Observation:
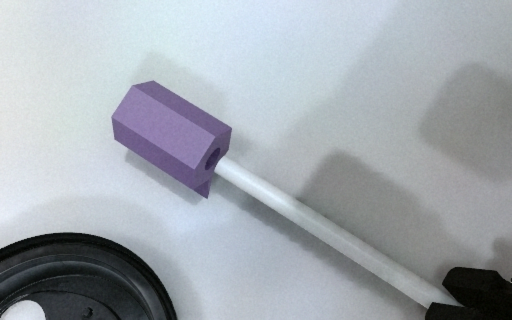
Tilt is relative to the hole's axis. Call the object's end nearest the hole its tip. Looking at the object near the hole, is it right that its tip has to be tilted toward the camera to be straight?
No
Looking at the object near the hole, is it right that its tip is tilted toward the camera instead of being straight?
Yes
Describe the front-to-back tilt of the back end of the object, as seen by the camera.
Leaning away from the camera
